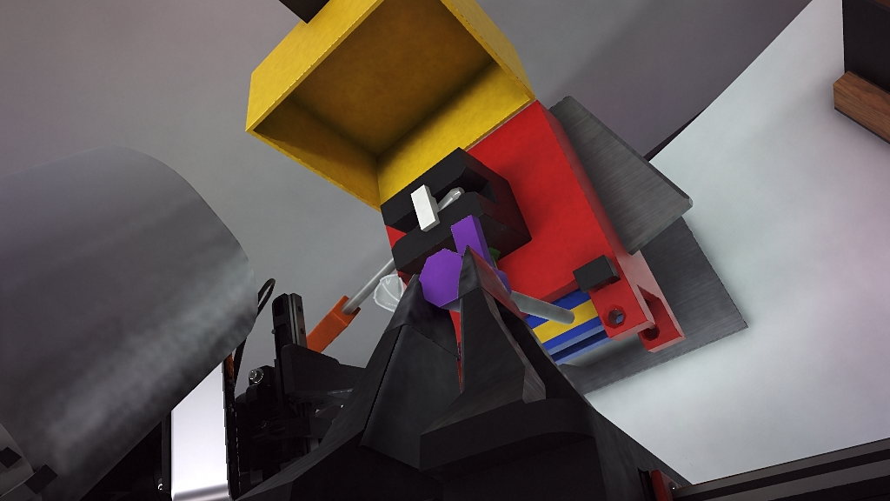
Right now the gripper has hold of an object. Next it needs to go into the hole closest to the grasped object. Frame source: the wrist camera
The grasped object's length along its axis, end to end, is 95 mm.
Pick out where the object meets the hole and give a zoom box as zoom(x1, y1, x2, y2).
zoom(530, 270, 660, 400)
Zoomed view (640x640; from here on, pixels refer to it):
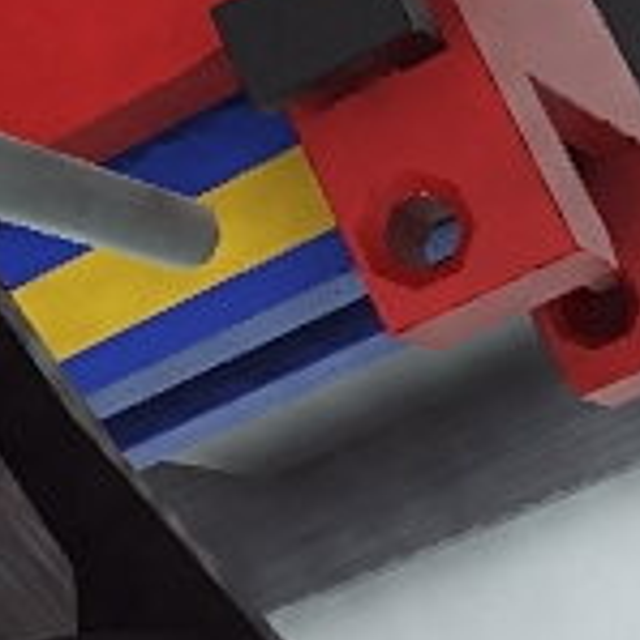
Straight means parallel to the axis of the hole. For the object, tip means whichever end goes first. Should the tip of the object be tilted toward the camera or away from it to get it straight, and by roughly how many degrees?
Toward the camera, 2°
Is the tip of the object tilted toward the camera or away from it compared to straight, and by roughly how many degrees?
Away from the camera, 2°
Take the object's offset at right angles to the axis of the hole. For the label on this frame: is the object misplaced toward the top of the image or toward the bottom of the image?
Bottom
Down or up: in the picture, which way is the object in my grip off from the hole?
down
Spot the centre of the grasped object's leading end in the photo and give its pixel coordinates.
(208, 241)
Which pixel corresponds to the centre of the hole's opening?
(414, 229)
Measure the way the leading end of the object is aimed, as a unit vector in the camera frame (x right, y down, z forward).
[0.58, 0.23, 0.78]
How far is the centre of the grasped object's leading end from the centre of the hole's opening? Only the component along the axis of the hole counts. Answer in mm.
43 mm
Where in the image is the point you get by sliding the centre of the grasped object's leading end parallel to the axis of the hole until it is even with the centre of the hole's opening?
(389, 303)
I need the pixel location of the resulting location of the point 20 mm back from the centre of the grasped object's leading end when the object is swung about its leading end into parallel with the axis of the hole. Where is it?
(105, 206)
